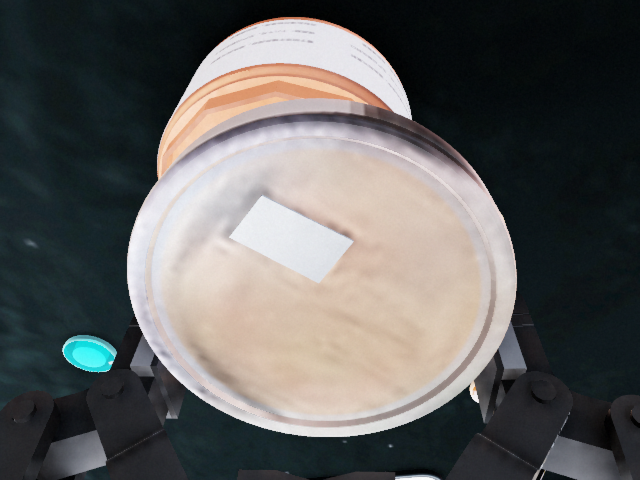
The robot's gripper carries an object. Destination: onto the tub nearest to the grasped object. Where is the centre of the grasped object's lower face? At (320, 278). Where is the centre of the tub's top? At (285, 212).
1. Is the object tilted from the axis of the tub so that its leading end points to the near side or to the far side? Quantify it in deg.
Far side, 11.3 deg
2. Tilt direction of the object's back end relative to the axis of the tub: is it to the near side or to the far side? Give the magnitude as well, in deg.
Near side, 11.3 deg
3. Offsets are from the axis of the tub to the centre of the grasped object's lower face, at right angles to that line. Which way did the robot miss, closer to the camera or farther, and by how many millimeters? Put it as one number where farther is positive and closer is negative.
-11.4 mm
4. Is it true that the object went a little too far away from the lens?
No
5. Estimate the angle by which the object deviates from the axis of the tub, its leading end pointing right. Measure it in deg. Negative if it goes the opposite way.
1.7
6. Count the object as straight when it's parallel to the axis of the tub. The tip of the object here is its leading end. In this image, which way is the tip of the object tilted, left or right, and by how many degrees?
Right, 1.7 degrees
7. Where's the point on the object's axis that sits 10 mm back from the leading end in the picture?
(318, 302)
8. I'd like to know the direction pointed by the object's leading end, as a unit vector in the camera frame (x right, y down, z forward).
[0.05, -0.48, 0.87]
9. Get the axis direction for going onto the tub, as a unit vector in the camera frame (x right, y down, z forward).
[0.05, -0.65, 0.76]
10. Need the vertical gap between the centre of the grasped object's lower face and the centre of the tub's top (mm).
38.4 mm
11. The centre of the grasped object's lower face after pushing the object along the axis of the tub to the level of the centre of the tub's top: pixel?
(326, 186)
